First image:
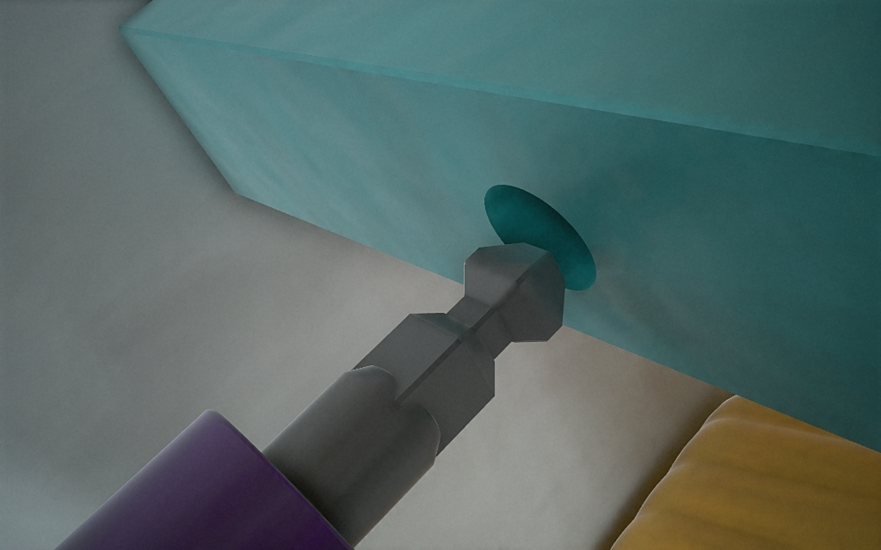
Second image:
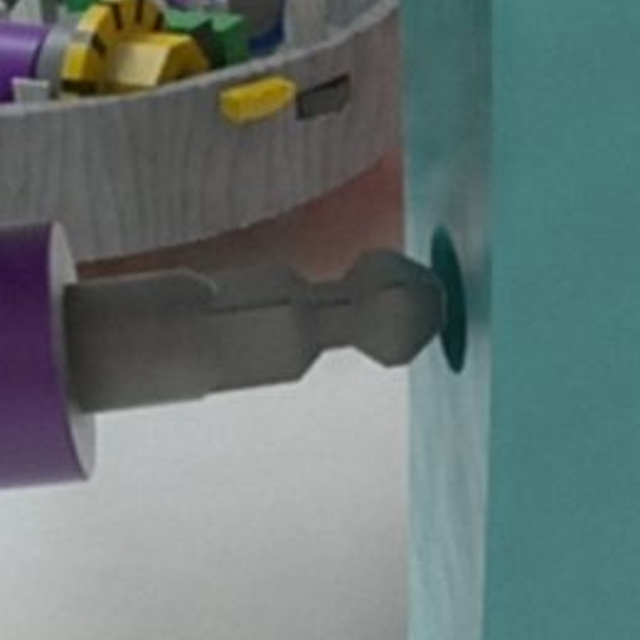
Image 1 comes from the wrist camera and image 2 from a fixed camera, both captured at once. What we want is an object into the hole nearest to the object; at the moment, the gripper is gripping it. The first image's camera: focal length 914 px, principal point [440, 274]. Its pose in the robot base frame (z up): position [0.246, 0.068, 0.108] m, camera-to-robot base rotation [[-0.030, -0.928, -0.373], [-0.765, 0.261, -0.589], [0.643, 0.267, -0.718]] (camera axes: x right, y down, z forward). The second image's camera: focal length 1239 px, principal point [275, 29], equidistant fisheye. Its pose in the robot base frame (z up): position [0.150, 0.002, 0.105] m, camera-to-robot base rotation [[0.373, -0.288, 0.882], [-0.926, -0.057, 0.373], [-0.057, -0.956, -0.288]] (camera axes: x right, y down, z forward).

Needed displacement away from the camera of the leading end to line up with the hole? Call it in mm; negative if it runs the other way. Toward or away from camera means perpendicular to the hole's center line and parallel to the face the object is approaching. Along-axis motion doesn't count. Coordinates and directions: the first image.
-0.3
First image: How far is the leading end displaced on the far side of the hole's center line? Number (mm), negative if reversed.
+0.3
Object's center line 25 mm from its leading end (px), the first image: [302, 503]
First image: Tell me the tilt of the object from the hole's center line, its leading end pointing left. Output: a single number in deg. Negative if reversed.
-2
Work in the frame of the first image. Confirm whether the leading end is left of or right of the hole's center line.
Right
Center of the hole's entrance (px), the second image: [447, 299]
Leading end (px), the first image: [546, 260]
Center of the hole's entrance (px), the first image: [538, 239]
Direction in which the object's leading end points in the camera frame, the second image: [0.99, -0.13, 0.08]
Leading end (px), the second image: [440, 298]
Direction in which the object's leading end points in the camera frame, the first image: [0.69, -0.66, 0.31]
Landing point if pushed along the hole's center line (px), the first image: [552, 253]
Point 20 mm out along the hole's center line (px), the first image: [357, 432]
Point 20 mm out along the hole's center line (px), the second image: [158, 331]
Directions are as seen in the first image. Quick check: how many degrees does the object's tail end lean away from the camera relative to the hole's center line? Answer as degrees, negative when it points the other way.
+1
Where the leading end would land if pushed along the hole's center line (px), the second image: [452, 296]
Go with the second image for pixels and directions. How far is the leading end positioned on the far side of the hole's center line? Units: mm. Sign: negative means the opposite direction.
-1.5
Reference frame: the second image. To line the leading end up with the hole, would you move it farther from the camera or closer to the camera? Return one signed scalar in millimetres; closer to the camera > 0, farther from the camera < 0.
-1.5
